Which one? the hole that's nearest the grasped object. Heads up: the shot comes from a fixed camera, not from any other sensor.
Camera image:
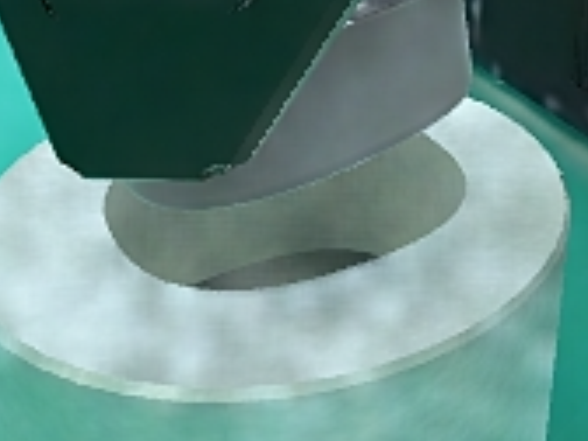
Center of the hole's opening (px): [294, 184]
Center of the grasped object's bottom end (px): [306, 126]
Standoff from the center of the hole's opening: 7.4 mm
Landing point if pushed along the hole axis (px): [304, 209]

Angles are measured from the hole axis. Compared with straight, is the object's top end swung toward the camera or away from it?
The top end is swung away from the camera.

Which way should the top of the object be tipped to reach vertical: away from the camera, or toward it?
toward

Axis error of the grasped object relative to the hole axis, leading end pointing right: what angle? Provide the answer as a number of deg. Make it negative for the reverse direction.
14

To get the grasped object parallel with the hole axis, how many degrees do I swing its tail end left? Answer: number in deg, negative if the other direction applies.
-14

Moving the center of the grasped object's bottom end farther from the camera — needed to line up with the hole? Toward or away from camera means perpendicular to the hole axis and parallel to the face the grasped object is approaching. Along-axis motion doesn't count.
Yes

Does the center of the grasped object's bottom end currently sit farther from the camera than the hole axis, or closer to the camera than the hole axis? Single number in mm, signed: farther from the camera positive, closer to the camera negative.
-3.9
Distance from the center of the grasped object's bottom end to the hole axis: 4.0 mm
